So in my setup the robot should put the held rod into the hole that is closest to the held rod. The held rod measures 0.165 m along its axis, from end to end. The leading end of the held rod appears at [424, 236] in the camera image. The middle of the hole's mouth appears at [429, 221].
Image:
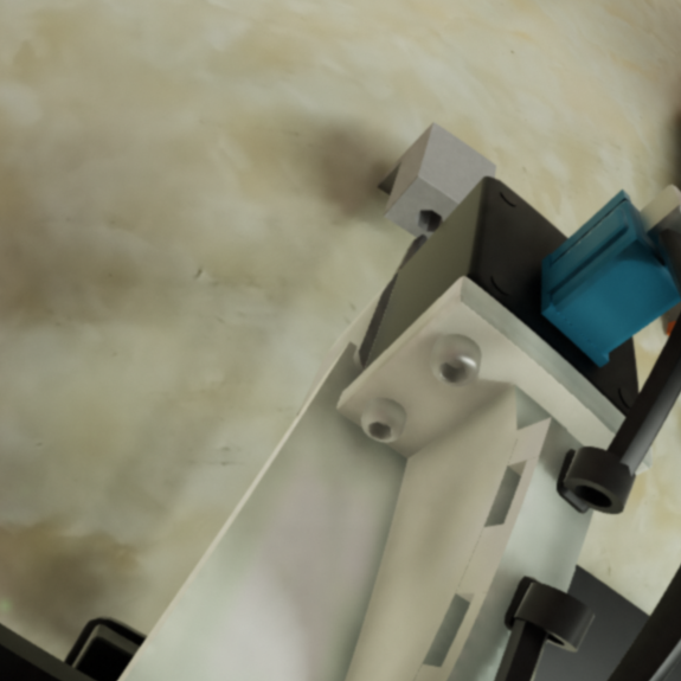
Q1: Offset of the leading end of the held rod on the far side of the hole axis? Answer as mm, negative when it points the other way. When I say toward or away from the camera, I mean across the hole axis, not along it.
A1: 2.3
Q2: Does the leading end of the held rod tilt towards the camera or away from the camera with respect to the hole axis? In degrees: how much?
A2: Towards, 13 degrees
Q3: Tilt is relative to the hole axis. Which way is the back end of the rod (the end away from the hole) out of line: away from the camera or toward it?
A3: Away from the camera
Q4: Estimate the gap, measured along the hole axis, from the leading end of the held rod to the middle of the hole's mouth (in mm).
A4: 5.0 mm
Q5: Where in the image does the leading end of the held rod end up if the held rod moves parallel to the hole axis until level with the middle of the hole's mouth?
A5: [427, 226]
